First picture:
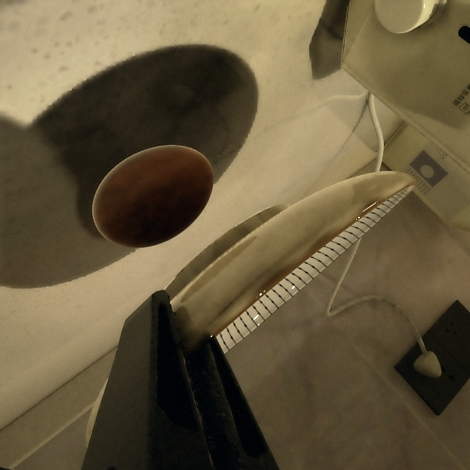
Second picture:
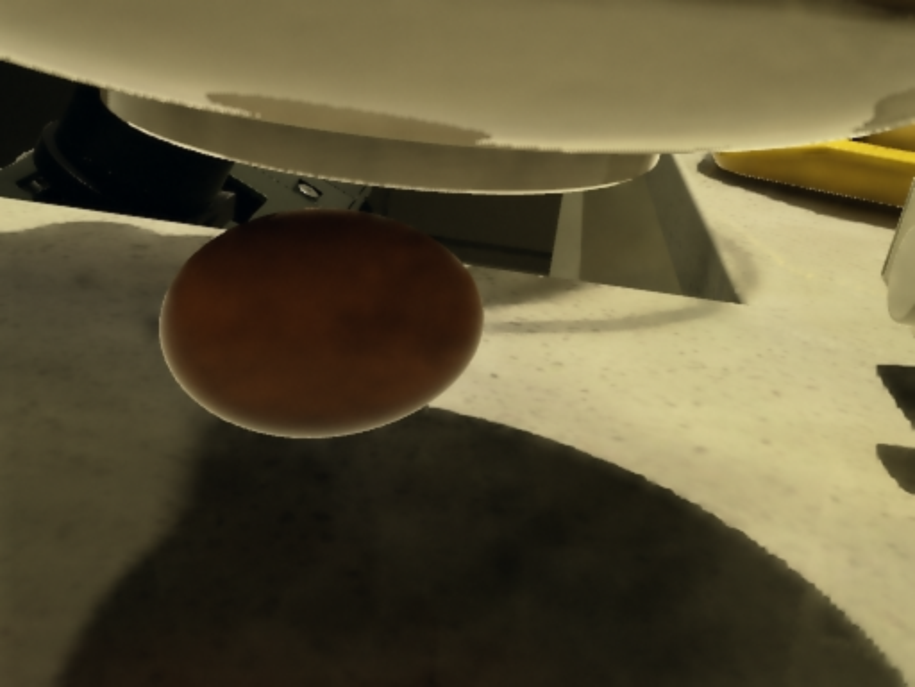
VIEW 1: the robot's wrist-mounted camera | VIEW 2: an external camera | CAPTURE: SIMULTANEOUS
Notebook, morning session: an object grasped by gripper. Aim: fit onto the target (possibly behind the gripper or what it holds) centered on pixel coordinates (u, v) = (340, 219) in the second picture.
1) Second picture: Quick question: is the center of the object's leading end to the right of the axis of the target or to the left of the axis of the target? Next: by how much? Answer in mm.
Right, 6.3 mm

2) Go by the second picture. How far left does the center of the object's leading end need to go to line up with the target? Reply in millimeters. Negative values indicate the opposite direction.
6.3

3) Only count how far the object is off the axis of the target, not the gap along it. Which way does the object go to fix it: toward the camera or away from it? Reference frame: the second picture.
Away from the camera, 15.8 mm.

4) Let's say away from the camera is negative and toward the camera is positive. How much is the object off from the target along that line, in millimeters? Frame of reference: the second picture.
+15.8 mm
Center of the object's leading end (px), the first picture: (221,262)
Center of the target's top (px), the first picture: (182,225)
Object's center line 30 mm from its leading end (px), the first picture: (261,311)
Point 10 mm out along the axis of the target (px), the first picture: (195,241)
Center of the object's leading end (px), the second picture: (386,120)
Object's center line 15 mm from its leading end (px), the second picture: (396,25)
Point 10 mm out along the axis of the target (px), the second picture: (344,165)
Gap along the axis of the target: 21.8 mm
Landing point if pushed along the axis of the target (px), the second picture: (374,249)
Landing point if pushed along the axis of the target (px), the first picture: (193,229)
